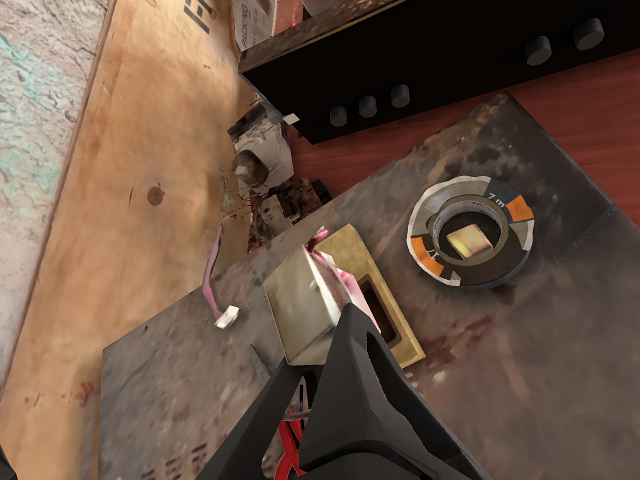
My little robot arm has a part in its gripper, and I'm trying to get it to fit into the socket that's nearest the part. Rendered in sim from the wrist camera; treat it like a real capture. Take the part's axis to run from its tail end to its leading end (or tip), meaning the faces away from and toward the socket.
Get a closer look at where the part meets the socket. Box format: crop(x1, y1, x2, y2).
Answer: crop(260, 210, 440, 390)
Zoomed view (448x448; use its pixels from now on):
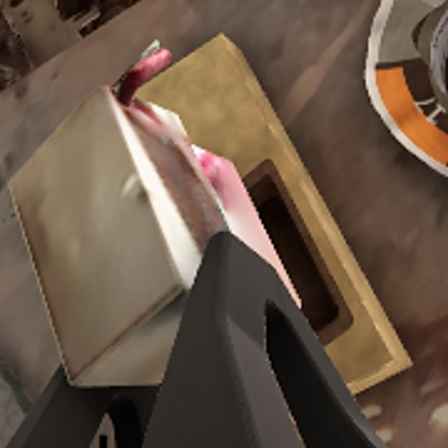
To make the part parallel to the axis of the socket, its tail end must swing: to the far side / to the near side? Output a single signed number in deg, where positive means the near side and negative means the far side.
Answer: +6.4
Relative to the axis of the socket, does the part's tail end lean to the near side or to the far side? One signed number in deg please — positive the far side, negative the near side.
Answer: +6.4
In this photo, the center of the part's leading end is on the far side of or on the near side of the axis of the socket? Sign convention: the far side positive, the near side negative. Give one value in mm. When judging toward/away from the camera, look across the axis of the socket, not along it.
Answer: +0.4
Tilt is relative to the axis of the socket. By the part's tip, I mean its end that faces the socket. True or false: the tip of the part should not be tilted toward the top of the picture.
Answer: True
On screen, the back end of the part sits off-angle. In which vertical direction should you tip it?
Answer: Up
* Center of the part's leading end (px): (230, 259)
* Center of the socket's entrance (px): (264, 269)
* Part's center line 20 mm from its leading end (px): (177, 252)
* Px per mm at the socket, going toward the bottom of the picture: 4.4
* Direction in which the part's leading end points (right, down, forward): [0.59, 0.24, 0.77]
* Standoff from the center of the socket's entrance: 18.7 mm
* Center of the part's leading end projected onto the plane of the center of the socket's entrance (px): (262, 270)
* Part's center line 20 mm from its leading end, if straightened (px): (189, 246)
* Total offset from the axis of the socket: 0.5 mm
